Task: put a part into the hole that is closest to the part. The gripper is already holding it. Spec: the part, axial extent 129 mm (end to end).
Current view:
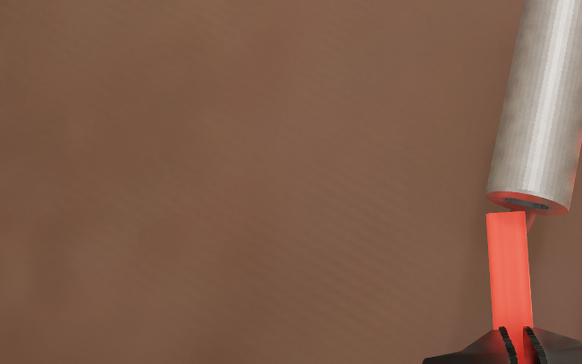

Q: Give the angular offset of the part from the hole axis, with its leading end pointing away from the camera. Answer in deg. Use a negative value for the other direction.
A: -8
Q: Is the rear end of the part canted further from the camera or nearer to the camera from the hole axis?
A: further
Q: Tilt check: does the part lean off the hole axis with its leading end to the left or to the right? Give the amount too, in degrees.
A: 15° left
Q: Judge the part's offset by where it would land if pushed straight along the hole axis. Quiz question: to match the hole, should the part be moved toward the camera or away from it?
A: Toward it
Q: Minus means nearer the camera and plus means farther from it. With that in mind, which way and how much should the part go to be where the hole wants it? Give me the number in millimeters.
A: -2.9 mm
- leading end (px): [505, 212]
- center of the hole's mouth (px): [526, 203]
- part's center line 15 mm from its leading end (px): [511, 303]
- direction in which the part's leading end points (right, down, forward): [-0.07, -0.97, 0.22]
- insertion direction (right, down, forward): [0.19, -0.92, 0.35]
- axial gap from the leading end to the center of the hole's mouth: 1.6 mm
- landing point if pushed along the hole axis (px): [507, 203]
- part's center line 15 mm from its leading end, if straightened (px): [488, 300]
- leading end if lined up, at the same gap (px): [525, 212]
